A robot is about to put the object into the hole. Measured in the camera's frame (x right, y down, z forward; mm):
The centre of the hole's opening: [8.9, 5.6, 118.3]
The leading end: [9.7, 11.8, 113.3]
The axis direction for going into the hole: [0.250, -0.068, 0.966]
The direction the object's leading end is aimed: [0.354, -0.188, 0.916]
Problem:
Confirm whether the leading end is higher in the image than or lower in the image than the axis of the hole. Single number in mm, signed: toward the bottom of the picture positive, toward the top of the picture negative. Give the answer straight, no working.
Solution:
6
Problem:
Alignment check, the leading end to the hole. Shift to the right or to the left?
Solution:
left
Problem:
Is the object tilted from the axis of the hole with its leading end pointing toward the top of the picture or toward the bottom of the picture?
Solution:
up
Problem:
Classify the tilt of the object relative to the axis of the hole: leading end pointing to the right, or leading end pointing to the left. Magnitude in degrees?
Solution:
right, 6.4°
